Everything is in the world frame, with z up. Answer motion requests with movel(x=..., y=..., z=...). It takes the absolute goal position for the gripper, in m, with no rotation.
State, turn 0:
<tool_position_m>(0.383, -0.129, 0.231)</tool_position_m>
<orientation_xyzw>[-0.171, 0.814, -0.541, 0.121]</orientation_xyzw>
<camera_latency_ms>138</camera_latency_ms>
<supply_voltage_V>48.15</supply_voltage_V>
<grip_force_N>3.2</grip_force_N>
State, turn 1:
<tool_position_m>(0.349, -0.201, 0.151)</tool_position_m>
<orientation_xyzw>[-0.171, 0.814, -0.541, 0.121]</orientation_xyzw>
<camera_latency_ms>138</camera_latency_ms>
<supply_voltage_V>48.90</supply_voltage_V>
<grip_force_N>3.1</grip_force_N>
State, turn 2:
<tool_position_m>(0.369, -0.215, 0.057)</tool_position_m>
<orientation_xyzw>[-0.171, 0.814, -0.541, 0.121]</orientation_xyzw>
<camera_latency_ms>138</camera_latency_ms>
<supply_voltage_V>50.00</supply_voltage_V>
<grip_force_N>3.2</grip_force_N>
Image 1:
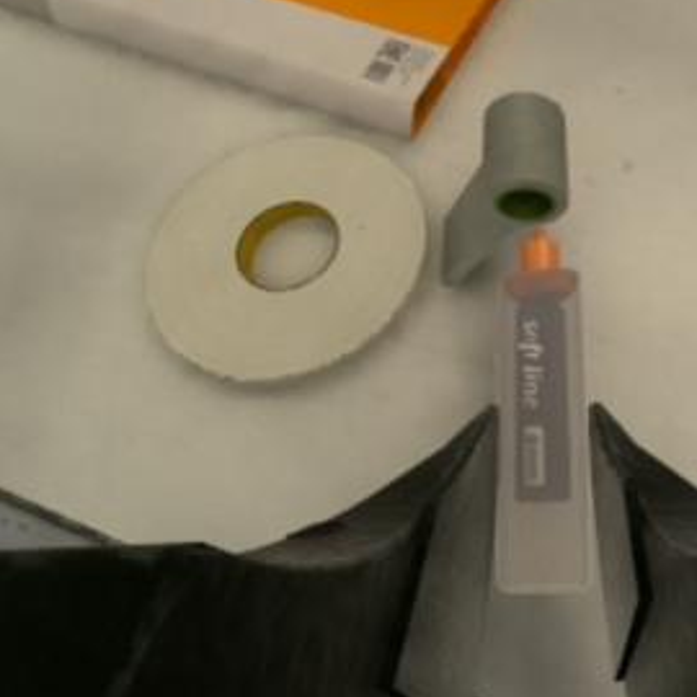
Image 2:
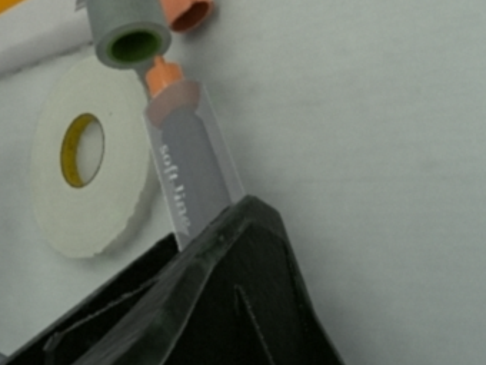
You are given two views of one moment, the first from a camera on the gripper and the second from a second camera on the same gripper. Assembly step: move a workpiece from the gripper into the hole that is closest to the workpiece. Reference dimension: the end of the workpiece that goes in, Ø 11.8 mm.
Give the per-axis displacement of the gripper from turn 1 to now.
(0.020, -0.014, -0.094)
